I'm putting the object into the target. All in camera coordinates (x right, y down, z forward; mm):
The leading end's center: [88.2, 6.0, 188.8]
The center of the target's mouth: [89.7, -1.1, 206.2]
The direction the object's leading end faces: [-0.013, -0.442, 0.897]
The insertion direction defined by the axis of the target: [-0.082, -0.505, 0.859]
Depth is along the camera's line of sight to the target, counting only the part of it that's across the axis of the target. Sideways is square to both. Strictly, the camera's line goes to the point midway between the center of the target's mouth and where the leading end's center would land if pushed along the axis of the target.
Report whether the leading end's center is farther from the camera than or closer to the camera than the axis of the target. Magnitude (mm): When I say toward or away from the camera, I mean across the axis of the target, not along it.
Closer, 4.1 mm
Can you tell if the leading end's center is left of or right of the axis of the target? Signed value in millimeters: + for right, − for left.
-0.3
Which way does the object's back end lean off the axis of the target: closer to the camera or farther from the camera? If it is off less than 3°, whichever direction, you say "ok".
Closer
